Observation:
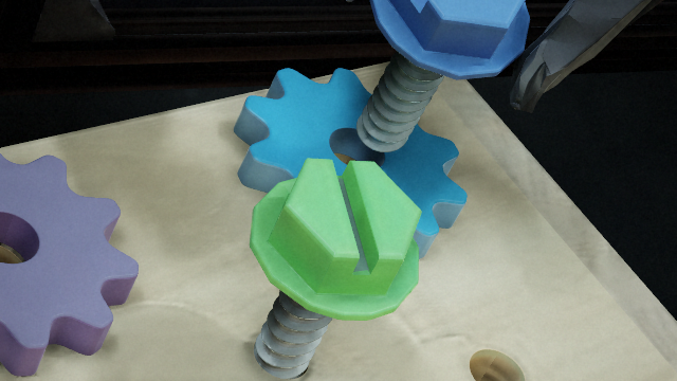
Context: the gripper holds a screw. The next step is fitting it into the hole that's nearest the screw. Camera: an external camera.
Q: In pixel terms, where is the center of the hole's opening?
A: (357, 148)

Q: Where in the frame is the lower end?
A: (377, 134)

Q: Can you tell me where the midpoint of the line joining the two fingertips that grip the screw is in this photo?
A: (427, 51)

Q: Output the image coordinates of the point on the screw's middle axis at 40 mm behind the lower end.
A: (436, 30)

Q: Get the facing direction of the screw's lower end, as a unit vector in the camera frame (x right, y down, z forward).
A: [-0.29, 0.51, 0.81]

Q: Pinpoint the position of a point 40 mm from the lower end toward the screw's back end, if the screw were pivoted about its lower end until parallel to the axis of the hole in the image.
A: (448, 1)

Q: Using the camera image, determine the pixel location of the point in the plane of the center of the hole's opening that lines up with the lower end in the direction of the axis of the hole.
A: (370, 146)

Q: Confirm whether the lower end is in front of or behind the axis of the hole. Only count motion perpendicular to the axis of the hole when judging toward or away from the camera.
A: behind

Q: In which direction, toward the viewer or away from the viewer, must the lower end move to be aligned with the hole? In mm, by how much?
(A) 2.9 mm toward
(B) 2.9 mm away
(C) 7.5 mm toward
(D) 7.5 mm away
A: A

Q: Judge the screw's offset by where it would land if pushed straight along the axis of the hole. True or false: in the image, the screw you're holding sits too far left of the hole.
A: False

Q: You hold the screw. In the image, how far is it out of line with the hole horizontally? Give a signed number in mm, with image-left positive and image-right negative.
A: -2.5 mm

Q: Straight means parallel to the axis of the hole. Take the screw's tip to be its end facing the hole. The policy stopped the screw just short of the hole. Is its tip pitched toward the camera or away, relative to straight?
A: Its tip is pitched away from the camera.
